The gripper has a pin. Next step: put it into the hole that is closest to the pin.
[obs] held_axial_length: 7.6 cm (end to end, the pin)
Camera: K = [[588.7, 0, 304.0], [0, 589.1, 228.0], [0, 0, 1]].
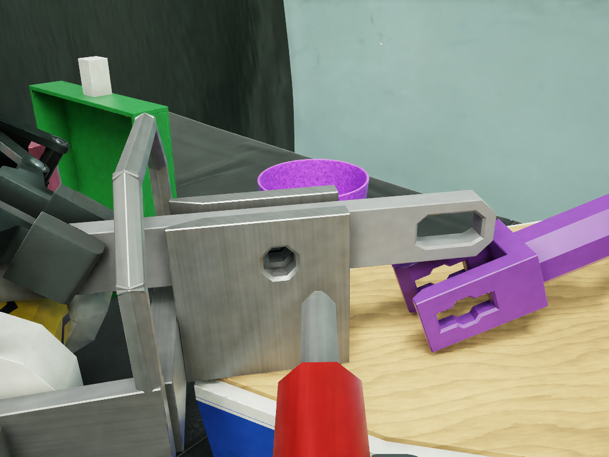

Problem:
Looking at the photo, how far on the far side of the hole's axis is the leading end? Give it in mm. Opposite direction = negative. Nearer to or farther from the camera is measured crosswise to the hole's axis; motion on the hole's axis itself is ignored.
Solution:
-0.9

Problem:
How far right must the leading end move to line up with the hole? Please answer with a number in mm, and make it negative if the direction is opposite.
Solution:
-7.2

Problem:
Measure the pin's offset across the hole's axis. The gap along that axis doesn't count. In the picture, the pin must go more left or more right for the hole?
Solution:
More left

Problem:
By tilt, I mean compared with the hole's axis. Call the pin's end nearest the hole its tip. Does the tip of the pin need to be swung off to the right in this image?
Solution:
No.

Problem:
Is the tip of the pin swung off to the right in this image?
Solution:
Yes.
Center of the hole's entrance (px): [280, 263]
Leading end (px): [318, 297]
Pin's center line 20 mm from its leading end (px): [319, 349]
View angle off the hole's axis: 29.8°
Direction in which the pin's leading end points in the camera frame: [0.01, -0.45, 0.89]
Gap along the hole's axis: 22.7 mm
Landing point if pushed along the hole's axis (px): [304, 253]
